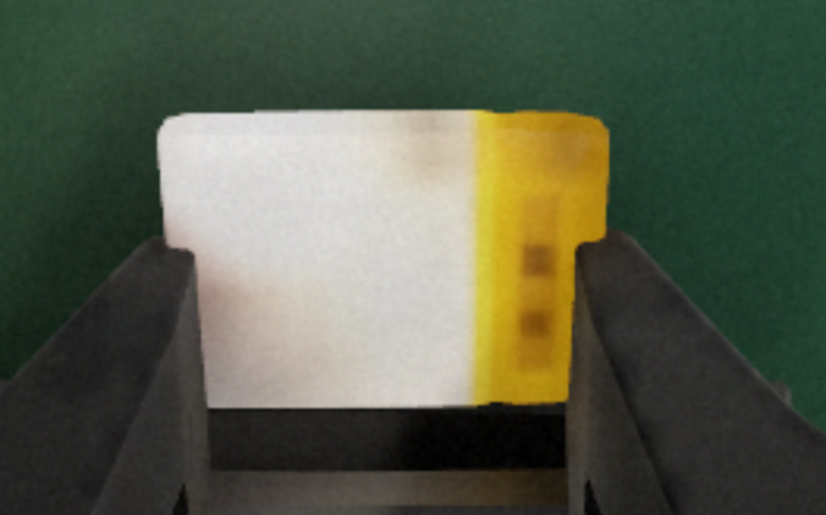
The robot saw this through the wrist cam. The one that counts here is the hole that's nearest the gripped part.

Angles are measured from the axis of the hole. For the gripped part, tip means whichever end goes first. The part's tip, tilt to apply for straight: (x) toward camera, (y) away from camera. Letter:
x
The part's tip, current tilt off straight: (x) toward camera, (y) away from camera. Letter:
y
